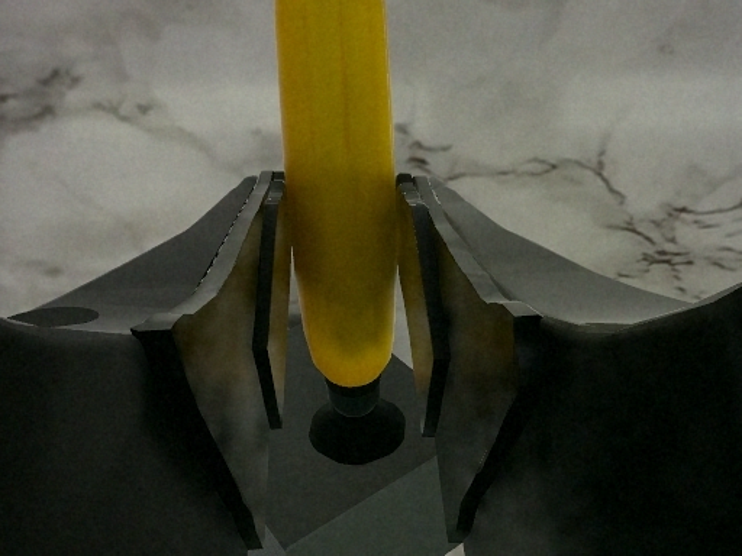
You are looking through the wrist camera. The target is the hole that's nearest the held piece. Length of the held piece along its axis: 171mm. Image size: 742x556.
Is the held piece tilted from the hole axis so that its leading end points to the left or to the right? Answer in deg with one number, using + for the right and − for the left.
-0.6
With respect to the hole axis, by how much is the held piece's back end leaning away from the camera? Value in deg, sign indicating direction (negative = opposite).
-5.2
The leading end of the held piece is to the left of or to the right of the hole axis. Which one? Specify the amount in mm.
left, 0.2 mm
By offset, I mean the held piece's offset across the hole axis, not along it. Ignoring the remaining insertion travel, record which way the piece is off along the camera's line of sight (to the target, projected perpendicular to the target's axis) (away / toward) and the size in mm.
Toward, 3.2 mm
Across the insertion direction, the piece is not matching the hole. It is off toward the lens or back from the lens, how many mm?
Toward the lens, 3.2 mm.
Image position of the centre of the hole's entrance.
(357, 427)
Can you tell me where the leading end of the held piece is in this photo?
(354, 403)
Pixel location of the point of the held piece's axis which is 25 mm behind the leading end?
(349, 322)
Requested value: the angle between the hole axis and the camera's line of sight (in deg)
45.3°
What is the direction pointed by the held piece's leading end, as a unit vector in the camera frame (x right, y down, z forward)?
[0.03, 0.79, 0.61]
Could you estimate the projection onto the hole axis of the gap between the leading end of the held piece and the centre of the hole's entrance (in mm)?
10.6 mm
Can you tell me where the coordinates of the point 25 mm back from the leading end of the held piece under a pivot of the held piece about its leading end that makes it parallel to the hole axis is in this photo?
(348, 315)
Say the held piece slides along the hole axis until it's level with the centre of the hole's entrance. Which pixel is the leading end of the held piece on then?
(357, 436)
